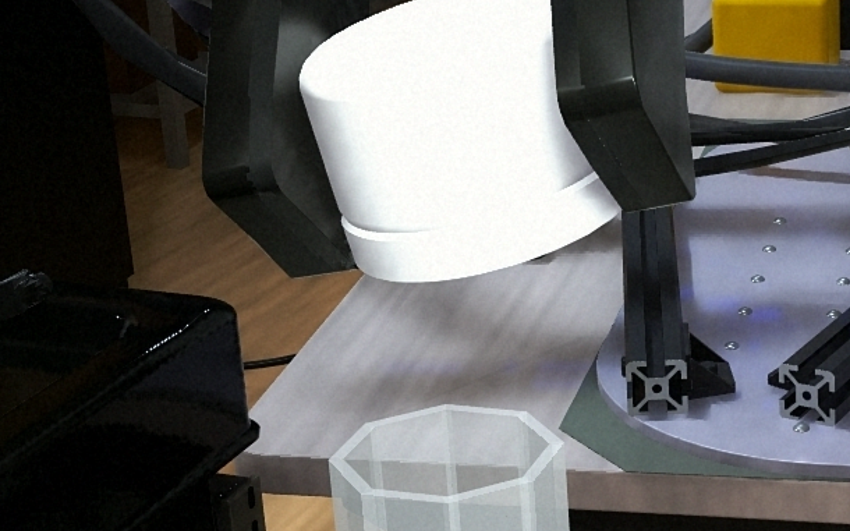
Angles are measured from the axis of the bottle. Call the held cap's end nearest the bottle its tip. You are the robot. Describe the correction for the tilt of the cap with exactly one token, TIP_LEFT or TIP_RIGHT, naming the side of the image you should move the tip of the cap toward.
TIP_LEFT
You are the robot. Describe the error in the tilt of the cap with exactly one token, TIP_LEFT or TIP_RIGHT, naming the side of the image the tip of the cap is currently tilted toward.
TIP_RIGHT
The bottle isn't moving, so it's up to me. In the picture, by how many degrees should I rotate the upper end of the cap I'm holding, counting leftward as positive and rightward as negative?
-13°
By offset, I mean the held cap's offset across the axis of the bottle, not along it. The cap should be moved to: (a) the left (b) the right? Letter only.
a
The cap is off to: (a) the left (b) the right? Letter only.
b
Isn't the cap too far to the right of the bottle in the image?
Yes
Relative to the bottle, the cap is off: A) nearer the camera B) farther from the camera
A
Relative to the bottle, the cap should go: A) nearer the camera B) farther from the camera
B
